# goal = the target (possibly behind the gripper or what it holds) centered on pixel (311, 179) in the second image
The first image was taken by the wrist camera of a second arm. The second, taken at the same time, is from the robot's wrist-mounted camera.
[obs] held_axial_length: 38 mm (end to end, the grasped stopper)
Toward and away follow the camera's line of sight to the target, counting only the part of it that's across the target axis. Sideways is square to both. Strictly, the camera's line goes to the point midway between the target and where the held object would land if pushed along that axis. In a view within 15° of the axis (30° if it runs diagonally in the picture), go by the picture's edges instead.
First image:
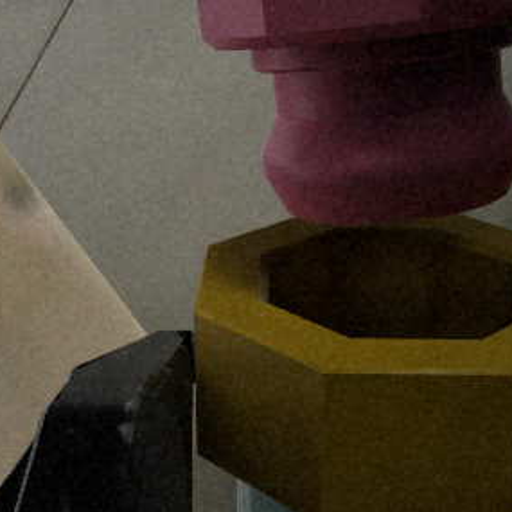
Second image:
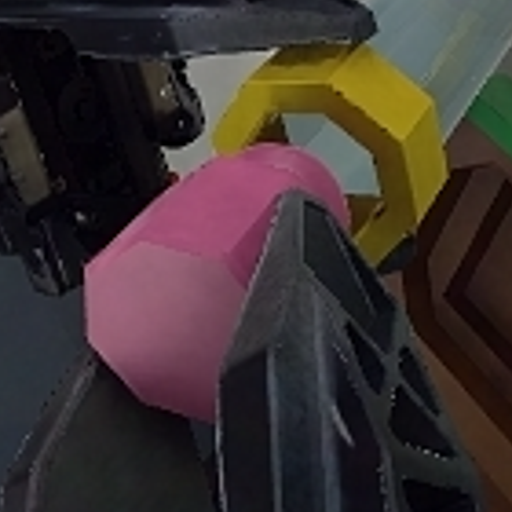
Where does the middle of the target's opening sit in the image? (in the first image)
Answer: (400, 277)
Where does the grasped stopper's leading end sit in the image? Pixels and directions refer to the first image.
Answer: (396, 200)
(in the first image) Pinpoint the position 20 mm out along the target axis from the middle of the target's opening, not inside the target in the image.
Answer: (414, 46)
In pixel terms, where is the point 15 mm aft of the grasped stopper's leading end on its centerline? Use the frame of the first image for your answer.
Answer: (381, 19)
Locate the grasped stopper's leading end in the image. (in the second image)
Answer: (289, 199)
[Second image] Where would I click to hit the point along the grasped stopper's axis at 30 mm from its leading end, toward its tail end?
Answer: (207, 302)
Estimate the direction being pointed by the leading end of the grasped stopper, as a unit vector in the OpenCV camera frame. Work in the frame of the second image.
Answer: [0.29, -0.46, 0.84]
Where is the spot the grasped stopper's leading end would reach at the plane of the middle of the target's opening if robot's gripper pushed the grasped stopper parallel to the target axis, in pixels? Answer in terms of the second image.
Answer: (309, 175)
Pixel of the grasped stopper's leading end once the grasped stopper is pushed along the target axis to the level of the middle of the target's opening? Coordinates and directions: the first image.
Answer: (391, 277)
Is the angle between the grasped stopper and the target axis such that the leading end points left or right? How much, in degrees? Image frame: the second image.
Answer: Left, 1 degree
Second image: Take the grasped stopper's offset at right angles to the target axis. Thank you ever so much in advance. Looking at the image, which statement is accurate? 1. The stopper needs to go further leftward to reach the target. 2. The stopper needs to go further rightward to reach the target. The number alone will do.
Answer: 2
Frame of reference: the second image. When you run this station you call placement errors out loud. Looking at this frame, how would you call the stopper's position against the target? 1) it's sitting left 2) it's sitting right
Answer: 1
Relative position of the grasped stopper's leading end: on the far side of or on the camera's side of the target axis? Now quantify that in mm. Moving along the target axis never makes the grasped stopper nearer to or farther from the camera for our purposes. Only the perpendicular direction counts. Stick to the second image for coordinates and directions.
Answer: Camera's side, 0.4 mm
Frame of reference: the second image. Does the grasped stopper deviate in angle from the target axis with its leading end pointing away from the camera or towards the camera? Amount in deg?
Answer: Away, 11 degrees
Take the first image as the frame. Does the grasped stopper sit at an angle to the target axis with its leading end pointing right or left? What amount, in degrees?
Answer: Right, 8 degrees
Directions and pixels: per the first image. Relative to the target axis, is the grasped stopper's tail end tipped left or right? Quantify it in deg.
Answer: Left, 8 degrees
